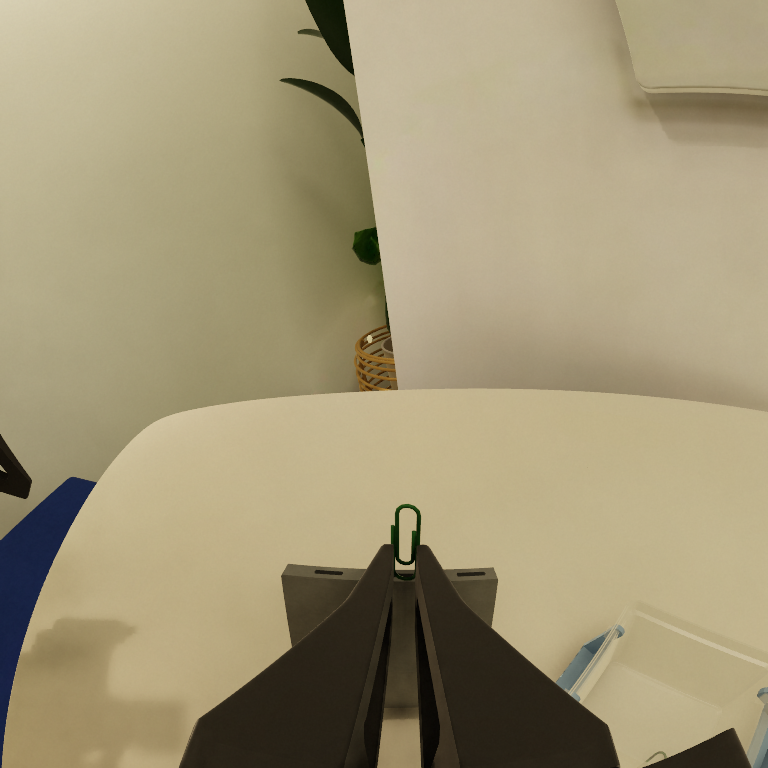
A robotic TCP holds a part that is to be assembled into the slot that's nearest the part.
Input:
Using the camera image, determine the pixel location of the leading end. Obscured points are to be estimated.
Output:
[404, 580]
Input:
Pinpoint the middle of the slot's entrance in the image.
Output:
[399, 575]
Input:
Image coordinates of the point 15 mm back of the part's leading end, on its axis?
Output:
[405, 544]
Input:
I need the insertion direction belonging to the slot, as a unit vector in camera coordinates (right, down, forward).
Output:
[0.01, 1.00, 0.08]
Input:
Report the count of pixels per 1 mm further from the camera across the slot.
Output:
1.6
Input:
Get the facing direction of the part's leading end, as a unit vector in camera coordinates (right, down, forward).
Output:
[0.02, 0.94, 0.33]
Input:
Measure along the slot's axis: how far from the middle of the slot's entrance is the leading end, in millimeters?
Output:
2.4 mm
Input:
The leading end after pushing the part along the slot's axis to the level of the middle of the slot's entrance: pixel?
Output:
[404, 586]
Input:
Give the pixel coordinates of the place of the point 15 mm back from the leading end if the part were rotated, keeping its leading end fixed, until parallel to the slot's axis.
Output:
[405, 536]
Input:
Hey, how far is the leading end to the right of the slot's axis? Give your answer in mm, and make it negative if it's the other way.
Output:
1.5
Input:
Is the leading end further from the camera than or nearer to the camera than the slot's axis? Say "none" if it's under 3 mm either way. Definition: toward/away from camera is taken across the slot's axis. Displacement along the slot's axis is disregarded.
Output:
Nearer
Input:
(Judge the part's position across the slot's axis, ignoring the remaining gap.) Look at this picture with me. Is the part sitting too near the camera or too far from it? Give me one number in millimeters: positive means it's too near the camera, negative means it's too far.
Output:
+6.6 mm
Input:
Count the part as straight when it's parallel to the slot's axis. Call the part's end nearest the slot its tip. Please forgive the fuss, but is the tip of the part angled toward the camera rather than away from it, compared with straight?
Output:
No
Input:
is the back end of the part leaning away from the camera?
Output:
no
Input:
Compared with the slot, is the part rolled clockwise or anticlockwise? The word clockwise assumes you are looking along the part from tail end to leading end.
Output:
Clockwise
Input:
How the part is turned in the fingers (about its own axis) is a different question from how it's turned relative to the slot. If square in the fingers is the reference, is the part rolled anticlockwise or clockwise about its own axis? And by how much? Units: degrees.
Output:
11° clockwise
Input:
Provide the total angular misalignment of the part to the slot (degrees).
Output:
15
